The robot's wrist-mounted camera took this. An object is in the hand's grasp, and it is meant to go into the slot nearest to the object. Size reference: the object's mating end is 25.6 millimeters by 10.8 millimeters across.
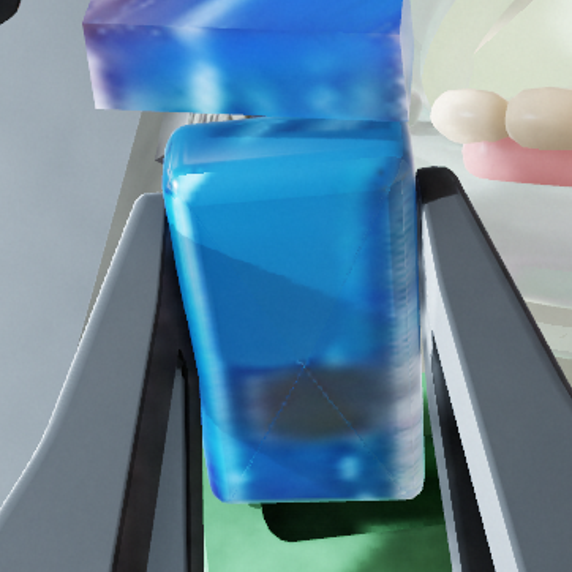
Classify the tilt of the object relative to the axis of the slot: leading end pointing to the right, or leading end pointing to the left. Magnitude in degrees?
Right, 1°
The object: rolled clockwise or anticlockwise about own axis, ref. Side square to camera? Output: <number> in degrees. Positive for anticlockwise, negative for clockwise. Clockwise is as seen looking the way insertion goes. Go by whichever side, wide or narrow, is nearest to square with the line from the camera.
1
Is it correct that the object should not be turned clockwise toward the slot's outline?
Yes
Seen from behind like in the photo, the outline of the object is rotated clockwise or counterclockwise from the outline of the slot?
clockwise
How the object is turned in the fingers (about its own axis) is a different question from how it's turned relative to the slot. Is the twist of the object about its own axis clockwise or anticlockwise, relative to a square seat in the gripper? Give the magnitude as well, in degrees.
Clockwise, 1°
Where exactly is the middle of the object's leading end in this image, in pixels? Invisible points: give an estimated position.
(315, 474)
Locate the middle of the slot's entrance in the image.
(372, 485)
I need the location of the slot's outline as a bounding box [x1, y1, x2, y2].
[257, 433, 490, 541]
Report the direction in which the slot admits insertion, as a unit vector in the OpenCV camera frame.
[0.06, 0.63, 0.77]
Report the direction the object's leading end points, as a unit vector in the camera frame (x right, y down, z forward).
[0.08, 0.64, 0.76]
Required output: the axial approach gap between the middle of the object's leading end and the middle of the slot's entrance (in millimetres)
2.0 mm
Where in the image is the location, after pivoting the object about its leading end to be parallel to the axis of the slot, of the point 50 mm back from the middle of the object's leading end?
(326, 169)
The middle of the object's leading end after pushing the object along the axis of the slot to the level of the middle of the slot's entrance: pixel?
(315, 483)
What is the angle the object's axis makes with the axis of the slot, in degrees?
1°
